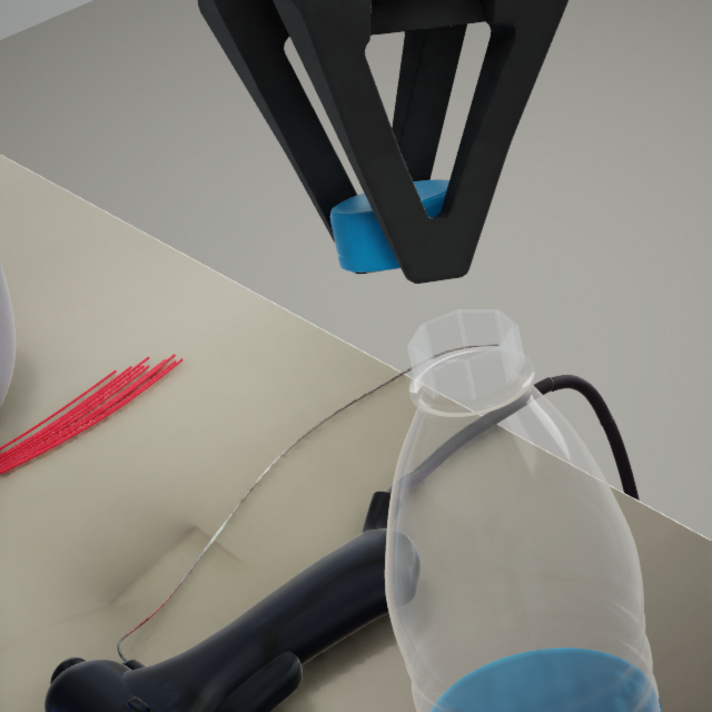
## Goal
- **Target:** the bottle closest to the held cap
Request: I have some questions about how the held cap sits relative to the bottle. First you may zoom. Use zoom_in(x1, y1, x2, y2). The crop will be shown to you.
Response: zoom_in(230, 130, 590, 490)
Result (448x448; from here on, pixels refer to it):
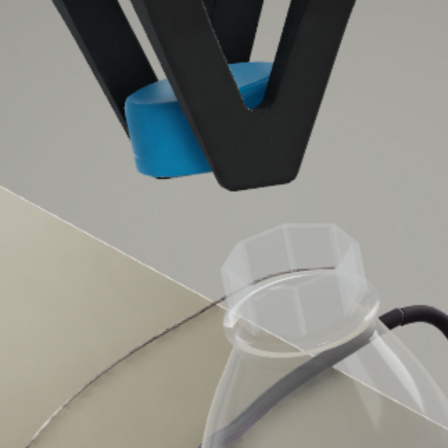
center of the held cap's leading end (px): (220, 153)
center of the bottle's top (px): (289, 256)
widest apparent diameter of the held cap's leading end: 169 px
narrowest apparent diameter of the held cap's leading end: 33 px
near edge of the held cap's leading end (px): (222, 170)
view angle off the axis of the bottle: 61 degrees
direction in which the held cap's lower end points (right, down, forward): [0.21, 0.95, 0.22]
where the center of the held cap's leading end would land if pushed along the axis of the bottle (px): (242, 258)

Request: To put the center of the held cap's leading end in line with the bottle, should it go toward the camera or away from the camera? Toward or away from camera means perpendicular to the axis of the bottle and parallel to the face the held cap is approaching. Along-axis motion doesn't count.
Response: toward

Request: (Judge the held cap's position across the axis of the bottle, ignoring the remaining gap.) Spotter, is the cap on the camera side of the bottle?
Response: No

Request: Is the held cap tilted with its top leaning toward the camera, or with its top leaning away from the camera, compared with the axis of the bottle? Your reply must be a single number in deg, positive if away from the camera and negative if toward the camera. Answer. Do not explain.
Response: 15
